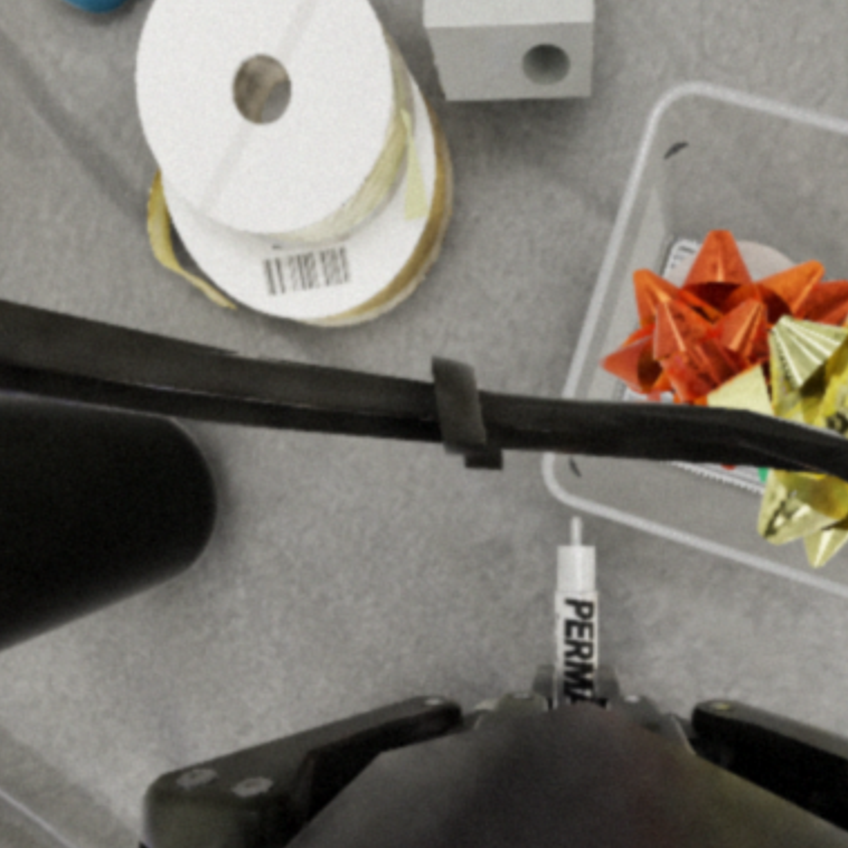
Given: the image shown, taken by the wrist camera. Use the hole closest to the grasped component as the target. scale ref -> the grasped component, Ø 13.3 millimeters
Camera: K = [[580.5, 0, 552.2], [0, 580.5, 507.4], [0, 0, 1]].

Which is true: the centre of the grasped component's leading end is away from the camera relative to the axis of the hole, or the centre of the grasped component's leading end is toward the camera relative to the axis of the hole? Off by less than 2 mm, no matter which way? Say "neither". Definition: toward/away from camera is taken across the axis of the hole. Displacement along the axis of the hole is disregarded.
away
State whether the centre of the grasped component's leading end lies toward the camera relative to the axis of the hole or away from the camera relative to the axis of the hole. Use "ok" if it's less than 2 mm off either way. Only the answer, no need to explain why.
away
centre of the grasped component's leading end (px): (576, 516)
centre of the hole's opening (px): (545, 65)
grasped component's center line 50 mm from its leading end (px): (575, 687)
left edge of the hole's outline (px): (521, 66)
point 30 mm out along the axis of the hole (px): (546, 164)
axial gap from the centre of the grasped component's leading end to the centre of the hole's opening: 128.8 mm
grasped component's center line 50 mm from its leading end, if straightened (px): (578, 687)
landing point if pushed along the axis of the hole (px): (572, 110)
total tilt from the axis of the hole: 1°
